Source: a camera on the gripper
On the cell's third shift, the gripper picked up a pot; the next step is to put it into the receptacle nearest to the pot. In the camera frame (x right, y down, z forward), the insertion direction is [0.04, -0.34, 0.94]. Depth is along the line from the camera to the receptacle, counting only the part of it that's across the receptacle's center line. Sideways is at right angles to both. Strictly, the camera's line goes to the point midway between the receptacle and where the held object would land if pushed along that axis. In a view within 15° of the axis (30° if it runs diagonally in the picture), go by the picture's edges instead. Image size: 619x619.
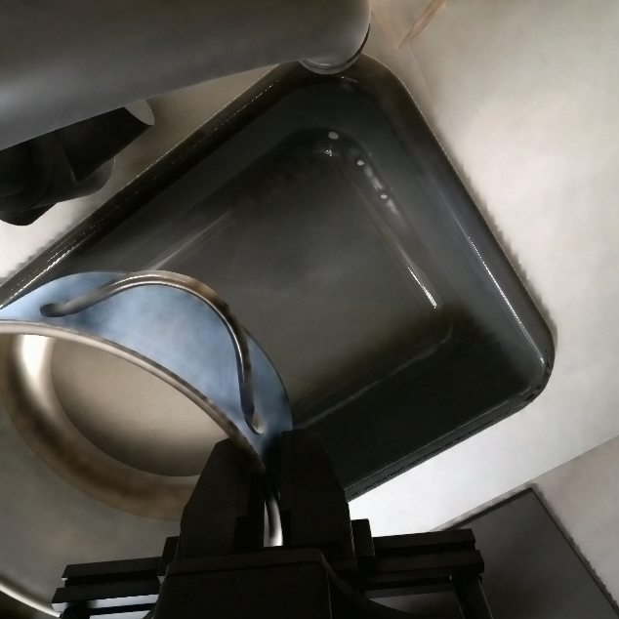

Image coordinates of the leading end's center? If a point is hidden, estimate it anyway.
(153, 396)

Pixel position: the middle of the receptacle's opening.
(240, 369)

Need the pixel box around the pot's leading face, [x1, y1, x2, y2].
[32, 280, 277, 489]

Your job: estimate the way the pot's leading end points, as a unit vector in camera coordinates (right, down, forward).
[0.15, -0.46, 0.88]

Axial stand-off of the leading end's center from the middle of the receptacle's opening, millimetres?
38.1 mm

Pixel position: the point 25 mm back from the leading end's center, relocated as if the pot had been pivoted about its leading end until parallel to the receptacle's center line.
(128, 433)

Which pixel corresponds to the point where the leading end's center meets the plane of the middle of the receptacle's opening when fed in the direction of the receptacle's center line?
(181, 354)

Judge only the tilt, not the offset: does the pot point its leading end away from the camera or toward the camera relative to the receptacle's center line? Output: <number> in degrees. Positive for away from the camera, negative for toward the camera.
-10

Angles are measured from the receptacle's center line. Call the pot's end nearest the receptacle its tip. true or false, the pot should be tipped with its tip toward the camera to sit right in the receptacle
false
